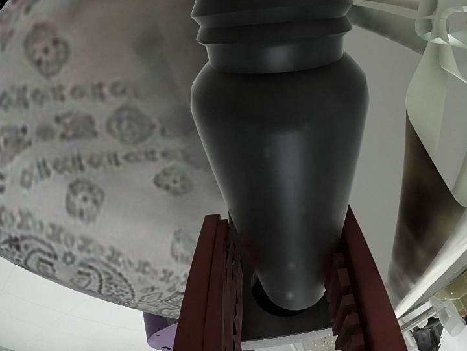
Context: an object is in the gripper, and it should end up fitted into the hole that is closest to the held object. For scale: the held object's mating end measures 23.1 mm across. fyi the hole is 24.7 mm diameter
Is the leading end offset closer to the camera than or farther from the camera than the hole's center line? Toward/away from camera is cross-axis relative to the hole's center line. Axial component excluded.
farther
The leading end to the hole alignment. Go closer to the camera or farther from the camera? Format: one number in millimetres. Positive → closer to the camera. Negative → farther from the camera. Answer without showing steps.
1.4
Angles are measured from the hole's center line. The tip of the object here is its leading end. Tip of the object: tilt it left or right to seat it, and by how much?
Left by 9°
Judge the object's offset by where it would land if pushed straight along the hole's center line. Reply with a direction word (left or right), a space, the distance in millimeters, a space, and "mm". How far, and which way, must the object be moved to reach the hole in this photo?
left 3.3 mm
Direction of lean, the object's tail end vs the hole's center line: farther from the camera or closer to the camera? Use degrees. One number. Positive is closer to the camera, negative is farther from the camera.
8
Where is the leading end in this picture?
[295, 280]
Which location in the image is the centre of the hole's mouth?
[283, 285]
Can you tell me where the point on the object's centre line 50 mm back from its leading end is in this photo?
[288, 186]
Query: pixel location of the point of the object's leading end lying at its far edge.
[304, 252]
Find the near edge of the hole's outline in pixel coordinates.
[272, 314]
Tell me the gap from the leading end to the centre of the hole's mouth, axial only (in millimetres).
4.5 mm
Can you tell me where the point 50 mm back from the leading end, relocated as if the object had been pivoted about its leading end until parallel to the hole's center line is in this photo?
[337, 174]
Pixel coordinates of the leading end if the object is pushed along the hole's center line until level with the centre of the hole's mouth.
[293, 285]
